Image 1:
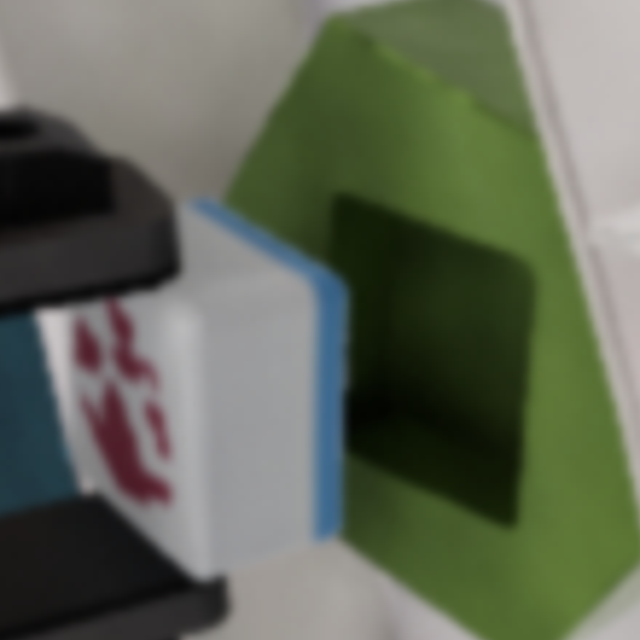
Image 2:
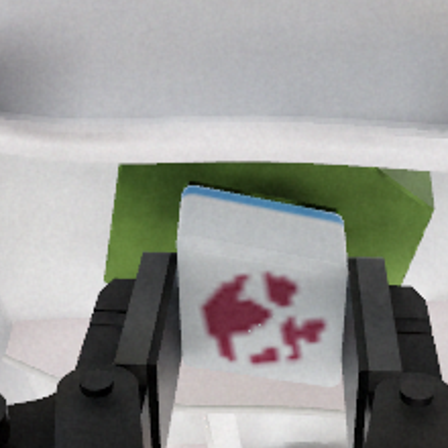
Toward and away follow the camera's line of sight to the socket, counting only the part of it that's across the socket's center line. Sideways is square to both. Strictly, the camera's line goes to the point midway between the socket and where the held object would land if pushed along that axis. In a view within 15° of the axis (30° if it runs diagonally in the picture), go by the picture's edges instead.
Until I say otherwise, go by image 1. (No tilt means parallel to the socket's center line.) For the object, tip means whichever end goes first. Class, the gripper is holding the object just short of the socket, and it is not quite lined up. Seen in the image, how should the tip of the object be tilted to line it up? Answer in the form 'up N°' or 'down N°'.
up 6°

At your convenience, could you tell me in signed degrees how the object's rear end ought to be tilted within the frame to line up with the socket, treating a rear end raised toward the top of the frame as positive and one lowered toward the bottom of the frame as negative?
-6°

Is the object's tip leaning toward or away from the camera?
It's leaning toward the camera.

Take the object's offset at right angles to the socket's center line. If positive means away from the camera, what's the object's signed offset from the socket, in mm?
+8.5 mm

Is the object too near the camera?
No

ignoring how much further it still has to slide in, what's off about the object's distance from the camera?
it's too far

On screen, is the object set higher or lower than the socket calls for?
higher

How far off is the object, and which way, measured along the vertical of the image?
5.3 mm toward the top

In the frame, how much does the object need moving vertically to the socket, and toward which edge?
5.3 mm, toward the bottom edge
